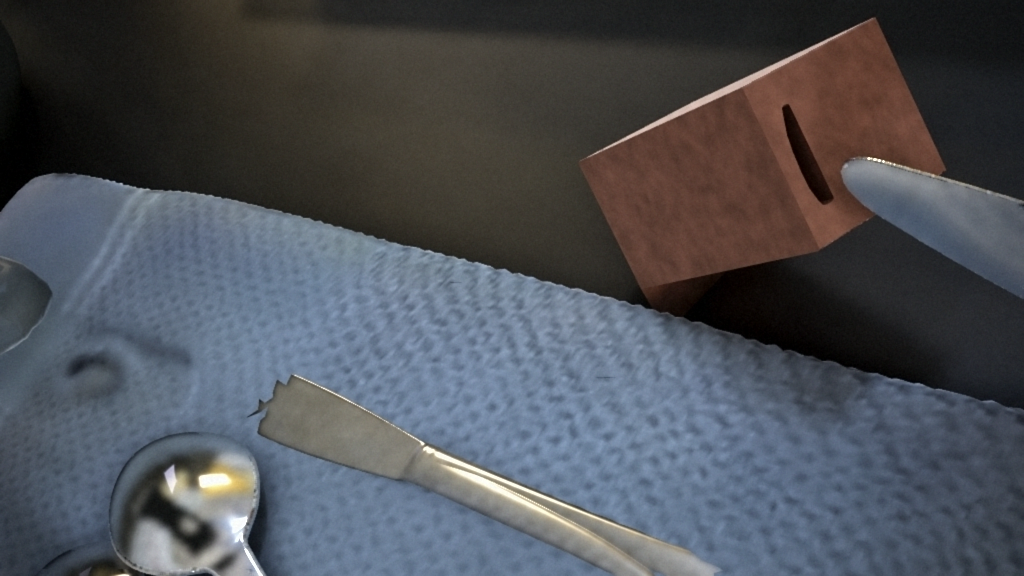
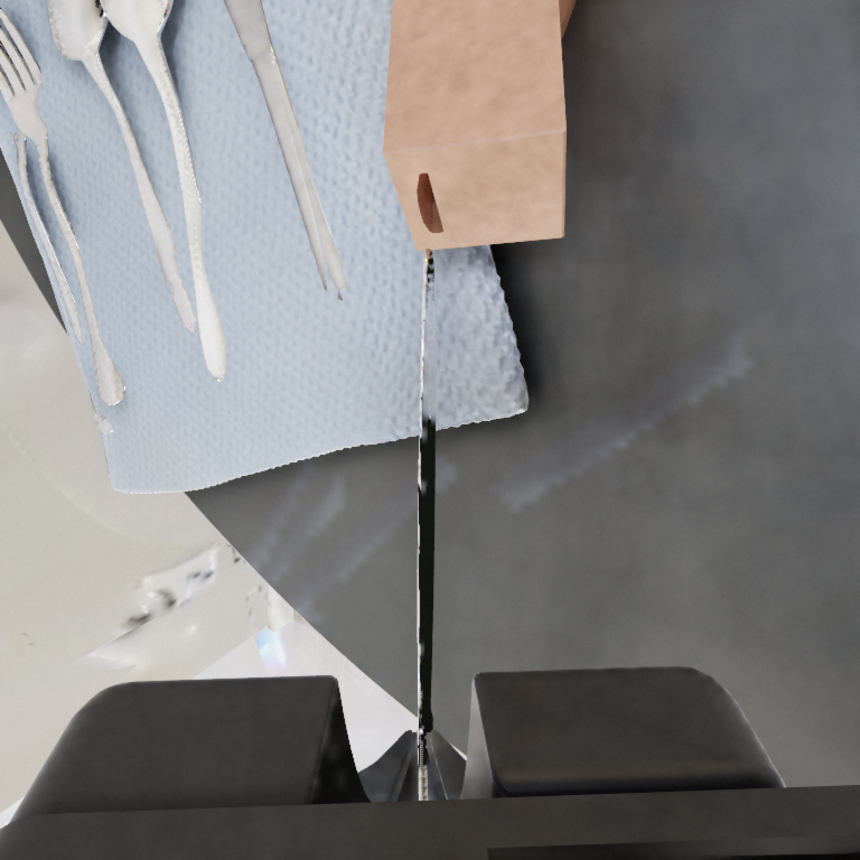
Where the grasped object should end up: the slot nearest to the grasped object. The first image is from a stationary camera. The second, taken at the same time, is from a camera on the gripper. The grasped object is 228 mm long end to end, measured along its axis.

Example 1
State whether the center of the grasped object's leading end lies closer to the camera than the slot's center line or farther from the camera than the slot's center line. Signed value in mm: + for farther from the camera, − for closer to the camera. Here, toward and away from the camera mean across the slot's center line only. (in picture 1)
0
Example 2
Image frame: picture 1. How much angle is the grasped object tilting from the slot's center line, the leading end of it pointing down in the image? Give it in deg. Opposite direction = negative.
-31
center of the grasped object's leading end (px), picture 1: (841, 170)
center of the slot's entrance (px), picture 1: (803, 155)
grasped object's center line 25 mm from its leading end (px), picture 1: (961, 225)
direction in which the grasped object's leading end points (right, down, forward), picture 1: [-0.49, -0.40, 0.77]
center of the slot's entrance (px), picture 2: (427, 205)
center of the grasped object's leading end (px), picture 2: (428, 248)
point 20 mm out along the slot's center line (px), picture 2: (424, 288)
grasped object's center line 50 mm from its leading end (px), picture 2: (424, 476)
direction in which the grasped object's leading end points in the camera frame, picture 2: [0.02, -0.98, -0.21]
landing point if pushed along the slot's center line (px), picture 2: (429, 218)
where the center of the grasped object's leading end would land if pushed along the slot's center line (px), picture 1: (813, 179)
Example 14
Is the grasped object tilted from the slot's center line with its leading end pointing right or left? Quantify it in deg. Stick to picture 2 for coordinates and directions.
left, 1°
